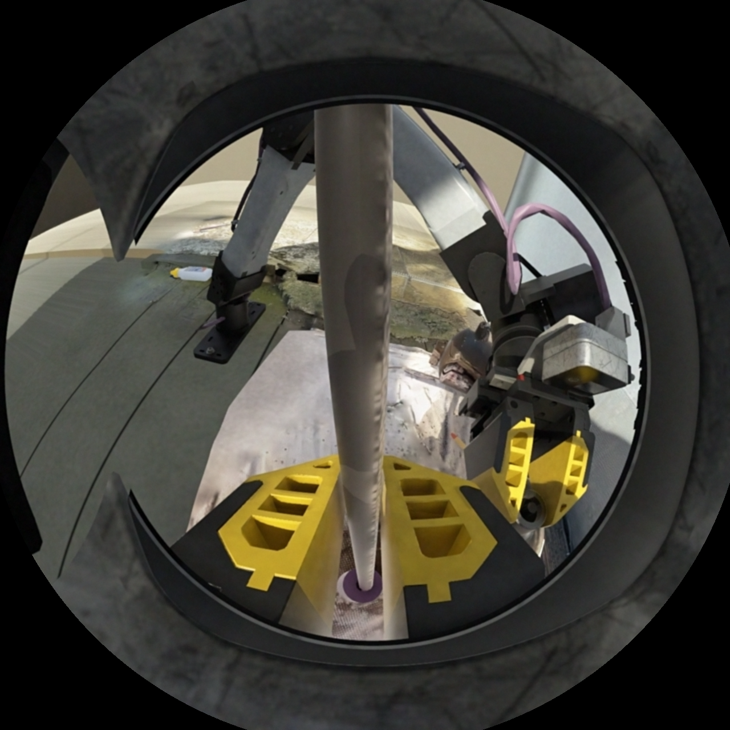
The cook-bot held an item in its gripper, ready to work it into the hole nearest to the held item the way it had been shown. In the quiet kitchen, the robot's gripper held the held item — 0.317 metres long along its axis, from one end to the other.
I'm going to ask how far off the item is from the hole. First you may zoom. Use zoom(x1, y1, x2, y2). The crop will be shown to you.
zoom(320, 530, 420, 630)
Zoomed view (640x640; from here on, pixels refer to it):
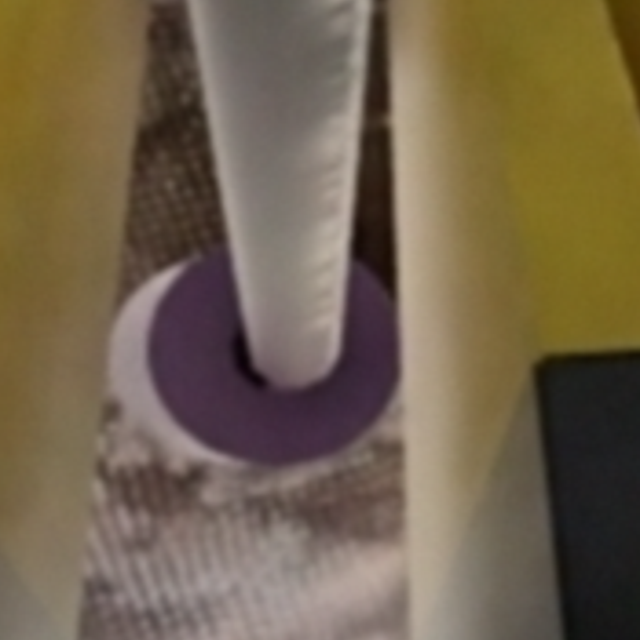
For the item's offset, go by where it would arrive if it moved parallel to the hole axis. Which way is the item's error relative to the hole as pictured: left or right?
Right
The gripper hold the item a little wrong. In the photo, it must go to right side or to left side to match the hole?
Left side
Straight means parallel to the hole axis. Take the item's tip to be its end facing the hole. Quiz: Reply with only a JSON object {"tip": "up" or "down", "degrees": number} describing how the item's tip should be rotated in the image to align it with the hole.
{"tip": "up", "degrees": 7}
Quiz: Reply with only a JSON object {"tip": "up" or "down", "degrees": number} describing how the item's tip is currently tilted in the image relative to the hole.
{"tip": "down", "degrees": 7}
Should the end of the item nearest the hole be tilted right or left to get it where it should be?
left
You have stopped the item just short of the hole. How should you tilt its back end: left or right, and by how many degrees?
Right, 12°
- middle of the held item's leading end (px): (293, 350)
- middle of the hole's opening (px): (277, 350)
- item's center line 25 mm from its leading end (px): (293, 321)
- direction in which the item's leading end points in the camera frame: [0.00, 0.84, 0.54]
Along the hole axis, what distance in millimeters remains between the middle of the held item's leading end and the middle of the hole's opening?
Can't tell exactly when looking along the axis: probably 0 to 6 mm. A side view would settle it.
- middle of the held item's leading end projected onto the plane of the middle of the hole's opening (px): (290, 351)
